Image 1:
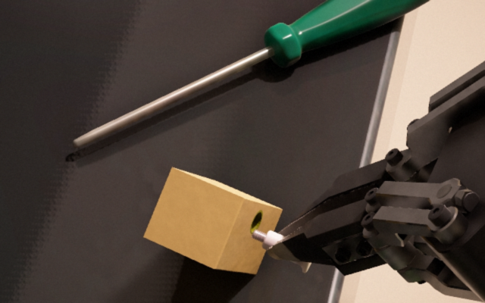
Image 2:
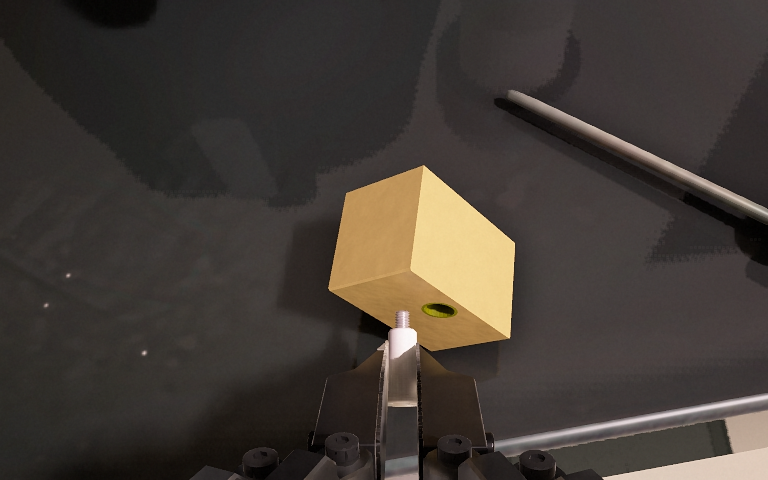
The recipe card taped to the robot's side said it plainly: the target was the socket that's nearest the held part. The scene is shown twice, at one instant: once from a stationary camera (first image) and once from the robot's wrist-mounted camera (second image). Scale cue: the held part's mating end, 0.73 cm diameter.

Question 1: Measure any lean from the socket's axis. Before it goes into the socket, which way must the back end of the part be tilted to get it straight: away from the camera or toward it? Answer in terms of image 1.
The back end must be tilted 12.6° toward the camera.

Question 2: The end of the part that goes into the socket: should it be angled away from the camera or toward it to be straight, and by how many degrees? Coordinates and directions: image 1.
Away from the camera, 12.6°

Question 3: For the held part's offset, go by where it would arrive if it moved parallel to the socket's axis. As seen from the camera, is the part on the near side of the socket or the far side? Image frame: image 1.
near

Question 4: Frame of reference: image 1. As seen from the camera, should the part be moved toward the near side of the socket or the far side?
far

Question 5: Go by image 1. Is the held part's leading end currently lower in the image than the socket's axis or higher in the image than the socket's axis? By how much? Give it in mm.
Lower, 4.2 mm

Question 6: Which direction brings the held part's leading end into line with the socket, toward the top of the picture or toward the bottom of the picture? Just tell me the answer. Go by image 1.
Up

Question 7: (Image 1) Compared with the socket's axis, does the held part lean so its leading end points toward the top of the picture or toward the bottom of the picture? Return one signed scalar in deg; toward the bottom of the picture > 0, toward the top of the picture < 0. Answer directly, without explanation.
-0.6
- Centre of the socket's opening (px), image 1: (256, 222)
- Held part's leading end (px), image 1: (252, 233)
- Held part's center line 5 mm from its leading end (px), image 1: (265, 238)
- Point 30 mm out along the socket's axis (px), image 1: (327, 253)
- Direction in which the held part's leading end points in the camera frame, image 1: [-0.91, -0.40, 0.14]
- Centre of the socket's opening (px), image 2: (439, 310)
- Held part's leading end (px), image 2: (402, 310)
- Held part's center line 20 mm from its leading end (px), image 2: (402, 390)
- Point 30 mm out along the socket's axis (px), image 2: (427, 422)
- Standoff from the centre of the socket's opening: 4.0 mm
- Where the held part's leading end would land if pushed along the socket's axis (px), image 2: (404, 296)
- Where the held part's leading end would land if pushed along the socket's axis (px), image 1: (243, 229)
